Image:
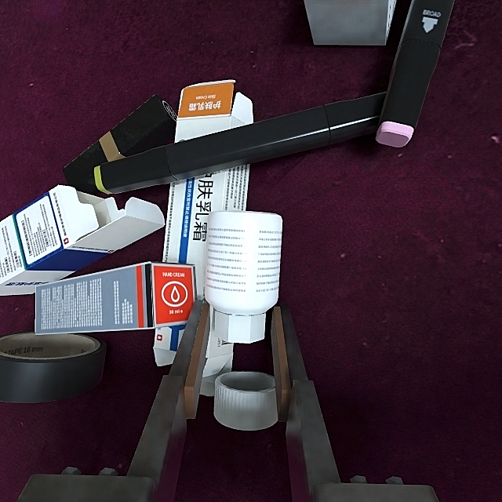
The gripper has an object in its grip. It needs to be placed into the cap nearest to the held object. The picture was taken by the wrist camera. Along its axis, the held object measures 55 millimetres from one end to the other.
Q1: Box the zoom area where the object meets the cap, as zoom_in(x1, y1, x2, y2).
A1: zoom_in(150, 170, 400, 420)
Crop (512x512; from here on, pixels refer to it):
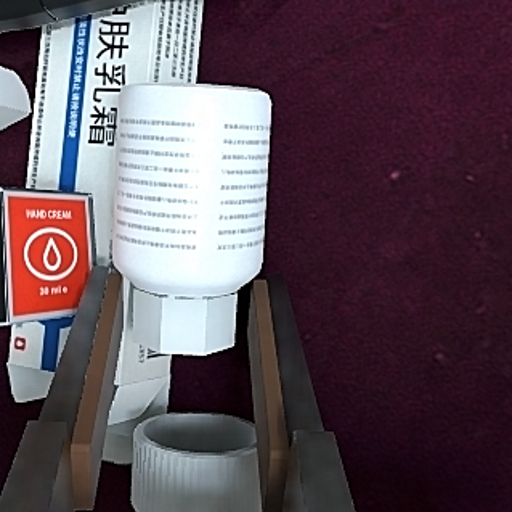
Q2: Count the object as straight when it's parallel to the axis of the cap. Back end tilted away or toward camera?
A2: toward
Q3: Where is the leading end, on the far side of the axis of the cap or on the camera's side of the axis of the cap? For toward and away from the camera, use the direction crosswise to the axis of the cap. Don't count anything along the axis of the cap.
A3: far side
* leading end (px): (183, 337)
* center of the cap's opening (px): (201, 431)
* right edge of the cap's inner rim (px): (259, 434)
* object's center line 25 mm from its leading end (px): (189, 225)
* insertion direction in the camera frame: [-0.05, 1.00, -0.06]
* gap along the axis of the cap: 20 mm
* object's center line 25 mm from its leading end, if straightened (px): (189, 224)
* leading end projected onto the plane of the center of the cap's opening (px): (179, 427)
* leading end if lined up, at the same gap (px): (205, 339)
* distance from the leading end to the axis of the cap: 5 mm
